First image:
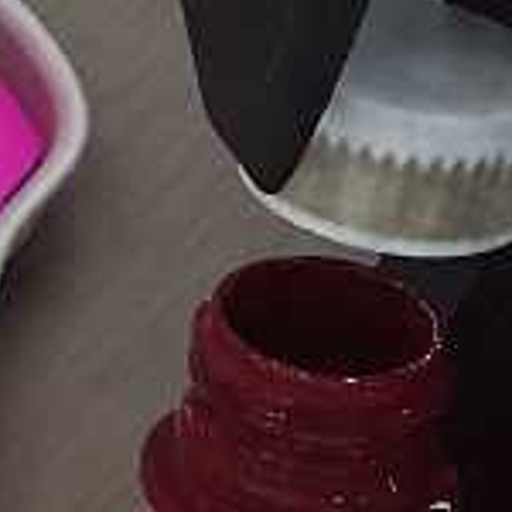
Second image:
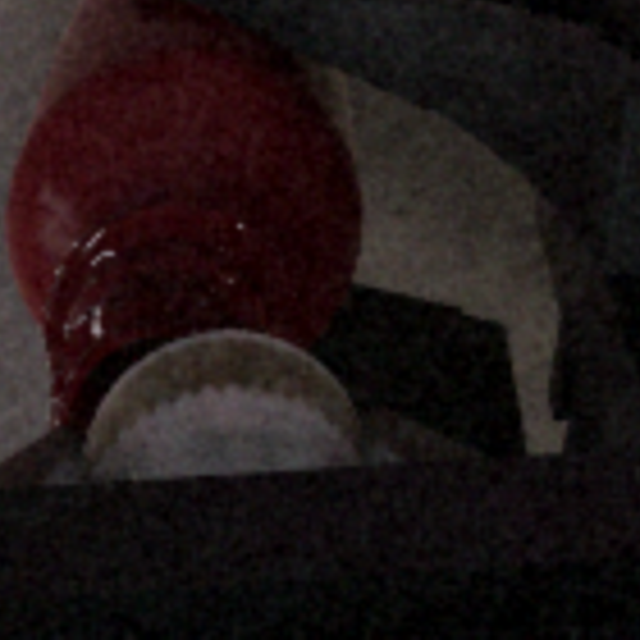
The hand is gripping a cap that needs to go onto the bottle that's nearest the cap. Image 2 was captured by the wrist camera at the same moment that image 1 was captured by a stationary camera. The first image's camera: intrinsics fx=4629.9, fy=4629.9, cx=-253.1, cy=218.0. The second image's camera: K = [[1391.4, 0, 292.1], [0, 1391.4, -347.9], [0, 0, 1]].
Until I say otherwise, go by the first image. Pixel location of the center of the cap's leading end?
(385, 185)
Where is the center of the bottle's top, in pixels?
(328, 316)
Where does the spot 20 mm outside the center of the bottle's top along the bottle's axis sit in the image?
(357, 146)
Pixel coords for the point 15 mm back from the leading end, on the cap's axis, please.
(412, 53)
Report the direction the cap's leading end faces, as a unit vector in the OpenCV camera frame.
[-0.12, 0.88, 0.47]
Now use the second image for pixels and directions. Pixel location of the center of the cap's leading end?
(224, 467)
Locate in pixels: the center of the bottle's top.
(163, 426)
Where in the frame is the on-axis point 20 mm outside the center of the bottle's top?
(149, 551)
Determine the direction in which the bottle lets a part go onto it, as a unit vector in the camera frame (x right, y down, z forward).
[-0.02, -0.08, 1.00]
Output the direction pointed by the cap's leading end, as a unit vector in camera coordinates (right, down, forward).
[-0.09, -0.05, 0.99]
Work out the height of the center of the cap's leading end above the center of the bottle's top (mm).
12.0 mm
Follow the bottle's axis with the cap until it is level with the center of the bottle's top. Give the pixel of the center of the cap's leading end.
(226, 397)
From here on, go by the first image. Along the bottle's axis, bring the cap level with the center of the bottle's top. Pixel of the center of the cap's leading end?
(367, 286)
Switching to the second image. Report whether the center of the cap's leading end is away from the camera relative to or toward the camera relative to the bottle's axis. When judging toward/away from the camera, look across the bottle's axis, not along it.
toward
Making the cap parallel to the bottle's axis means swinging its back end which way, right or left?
left
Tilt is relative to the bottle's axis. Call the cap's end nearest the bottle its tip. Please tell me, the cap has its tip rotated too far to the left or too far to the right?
Too far to the left.
